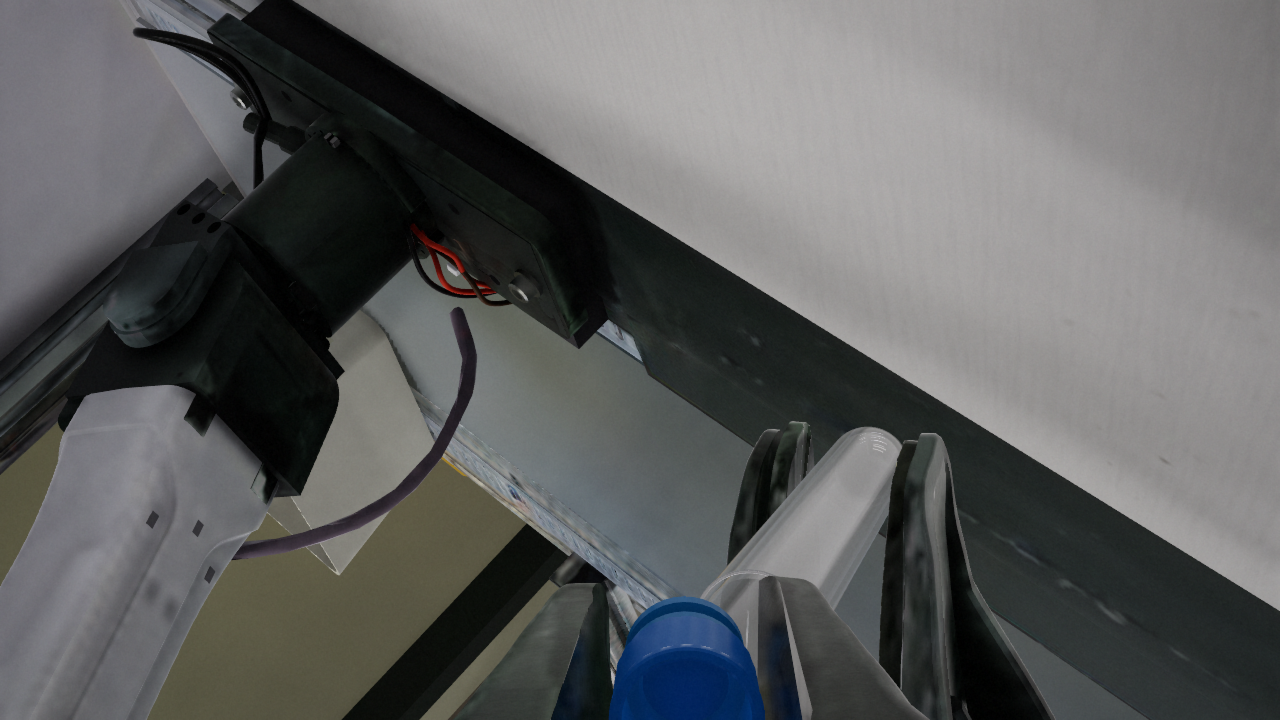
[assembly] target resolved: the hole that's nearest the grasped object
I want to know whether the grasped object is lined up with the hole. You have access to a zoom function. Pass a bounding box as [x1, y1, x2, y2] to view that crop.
[440, 360, 800, 720]
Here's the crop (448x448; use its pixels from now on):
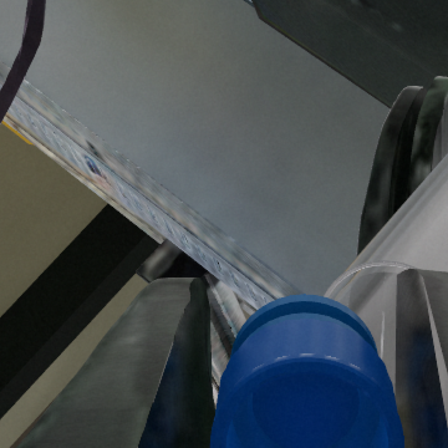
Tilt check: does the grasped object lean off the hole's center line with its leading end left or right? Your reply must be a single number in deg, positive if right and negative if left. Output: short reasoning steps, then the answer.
Leading end at (304, 357)
10 mm back along its center line: (305, 410)
If it were straight, that would be at (265, 405)
The difference has a component of 39.4 px right
At about 13.89 px/mm, that's 39.4 / 13.89 = 2.8 mm
Its back end leans asin(2.8 / 10) = 16° that way, so its leading end points left
Answer: -16
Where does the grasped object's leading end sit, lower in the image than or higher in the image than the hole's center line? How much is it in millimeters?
1.4 mm higher
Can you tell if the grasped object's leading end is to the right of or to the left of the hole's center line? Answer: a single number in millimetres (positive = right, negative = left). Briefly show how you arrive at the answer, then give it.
Leading end at (304, 357), hole at (389, 335)
Gap along the axis ≈ 10.5 mm
Pushed straight in, it lands at (340, 313)
Its miss has a component of 49.8 px left
Scale that way ≈ 12.29 px/mm
Offset = 49.8 / 12.29 = 4.1 mm
Answer: -4.1
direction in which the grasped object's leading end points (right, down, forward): [0.02, -0.18, 0.98]
